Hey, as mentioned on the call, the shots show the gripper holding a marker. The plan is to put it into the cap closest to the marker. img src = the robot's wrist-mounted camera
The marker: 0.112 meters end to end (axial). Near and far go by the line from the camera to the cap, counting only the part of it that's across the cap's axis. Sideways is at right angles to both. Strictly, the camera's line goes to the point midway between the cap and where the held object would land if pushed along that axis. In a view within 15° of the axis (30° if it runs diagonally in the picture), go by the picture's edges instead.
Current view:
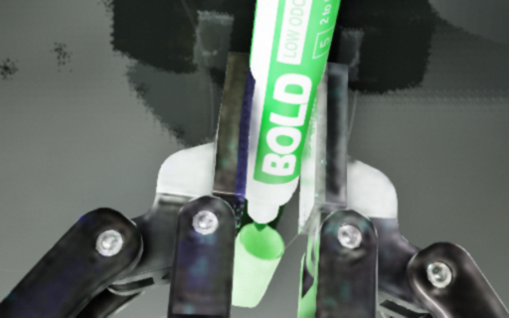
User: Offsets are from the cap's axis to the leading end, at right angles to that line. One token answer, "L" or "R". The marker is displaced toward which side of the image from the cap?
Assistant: L
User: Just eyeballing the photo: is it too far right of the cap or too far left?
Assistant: It's too far left.
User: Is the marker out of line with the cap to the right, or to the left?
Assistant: left
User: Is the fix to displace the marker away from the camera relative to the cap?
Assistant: No
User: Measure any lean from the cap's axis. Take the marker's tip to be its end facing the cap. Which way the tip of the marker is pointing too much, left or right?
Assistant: It points too much to the right.
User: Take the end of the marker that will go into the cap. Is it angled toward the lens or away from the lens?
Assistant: Away from the lens
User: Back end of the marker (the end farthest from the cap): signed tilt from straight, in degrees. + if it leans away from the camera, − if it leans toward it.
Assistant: -8°
